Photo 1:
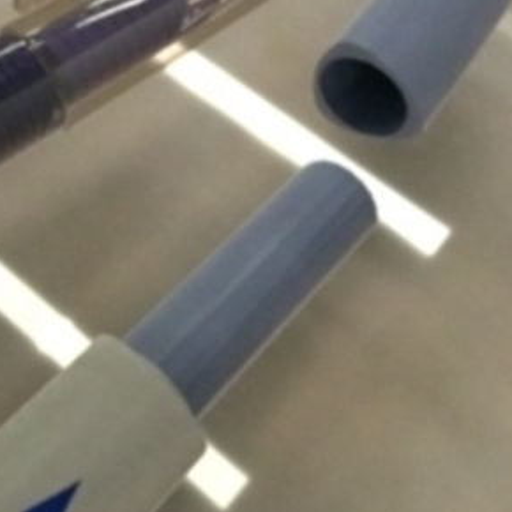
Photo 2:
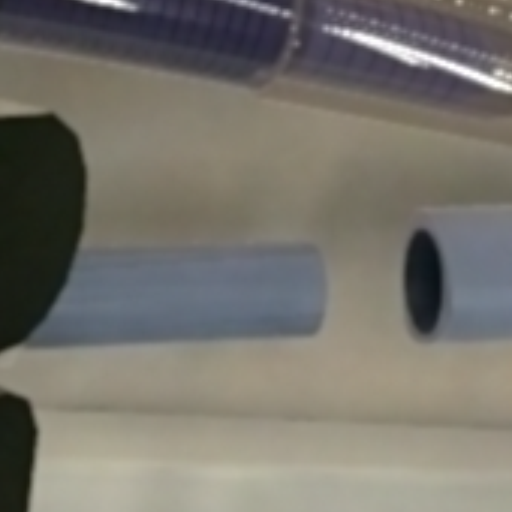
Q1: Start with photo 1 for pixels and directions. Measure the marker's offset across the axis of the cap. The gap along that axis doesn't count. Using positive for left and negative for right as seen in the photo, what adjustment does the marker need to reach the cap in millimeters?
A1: +4.1 mm
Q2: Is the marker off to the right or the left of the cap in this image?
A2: The right
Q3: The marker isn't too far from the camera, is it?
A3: Yes, it is.
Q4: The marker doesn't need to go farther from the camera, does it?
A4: No, it doesn't.
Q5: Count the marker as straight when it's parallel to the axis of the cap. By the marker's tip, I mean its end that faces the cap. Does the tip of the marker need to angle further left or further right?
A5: Further left
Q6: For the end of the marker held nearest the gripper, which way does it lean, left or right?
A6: left
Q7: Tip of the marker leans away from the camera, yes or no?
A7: Yes
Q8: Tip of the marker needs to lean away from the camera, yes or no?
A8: No
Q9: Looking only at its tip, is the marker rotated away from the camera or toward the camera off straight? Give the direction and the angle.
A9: Away from the camera, 4°
